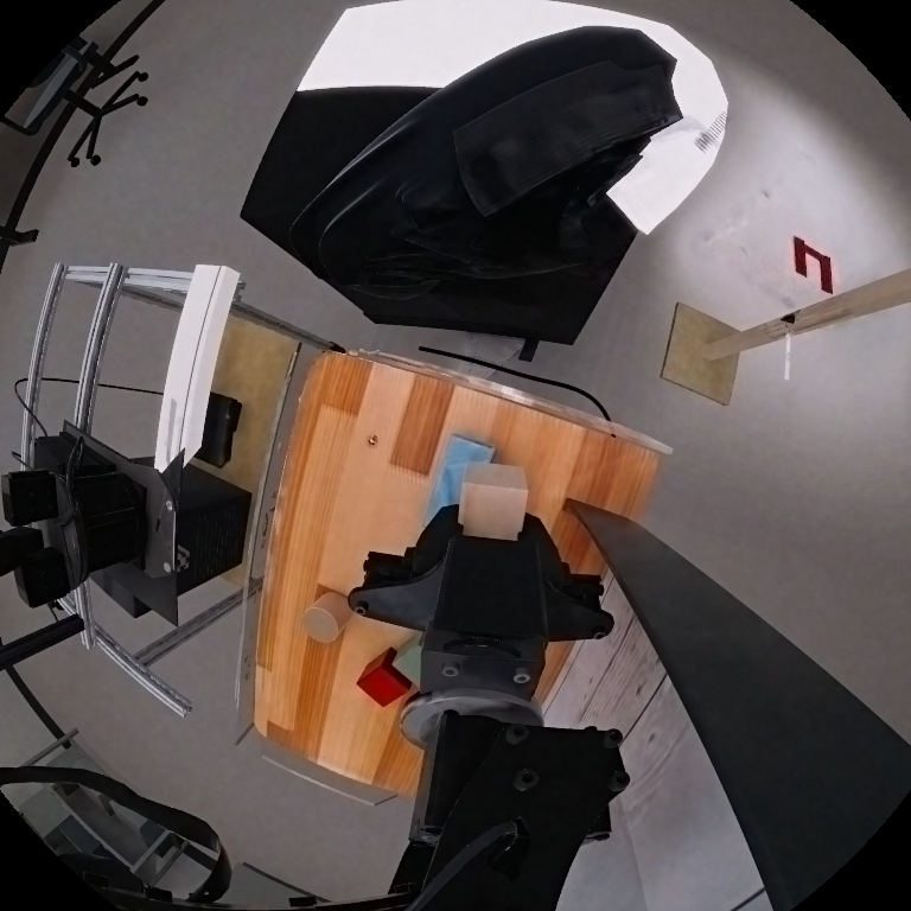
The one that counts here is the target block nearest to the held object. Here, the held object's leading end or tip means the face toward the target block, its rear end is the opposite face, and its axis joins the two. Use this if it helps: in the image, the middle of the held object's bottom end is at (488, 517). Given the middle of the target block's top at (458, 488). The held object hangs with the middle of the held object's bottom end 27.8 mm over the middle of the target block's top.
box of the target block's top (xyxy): [420, 432, 497, 543]
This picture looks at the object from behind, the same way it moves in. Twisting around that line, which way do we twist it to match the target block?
Clockwise.
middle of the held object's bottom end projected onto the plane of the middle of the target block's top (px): (490, 506)
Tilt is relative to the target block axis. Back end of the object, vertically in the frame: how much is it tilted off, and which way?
15°, down
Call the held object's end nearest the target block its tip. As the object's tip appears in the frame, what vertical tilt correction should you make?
Tip tilted down
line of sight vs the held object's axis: 28°
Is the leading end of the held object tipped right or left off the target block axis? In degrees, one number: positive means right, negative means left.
-1
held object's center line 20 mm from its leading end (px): (487, 536)
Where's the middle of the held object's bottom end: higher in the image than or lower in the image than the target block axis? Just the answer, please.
lower
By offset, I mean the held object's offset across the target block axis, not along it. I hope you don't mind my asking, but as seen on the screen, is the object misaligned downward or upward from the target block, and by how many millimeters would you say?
Downward, 10.4 mm
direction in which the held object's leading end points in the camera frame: [0.11, -0.33, 0.94]
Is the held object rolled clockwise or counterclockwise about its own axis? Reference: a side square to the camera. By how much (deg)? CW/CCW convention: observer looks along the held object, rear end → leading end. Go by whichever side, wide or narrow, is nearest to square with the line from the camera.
clockwise, 4°
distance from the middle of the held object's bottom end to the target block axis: 22.0 mm
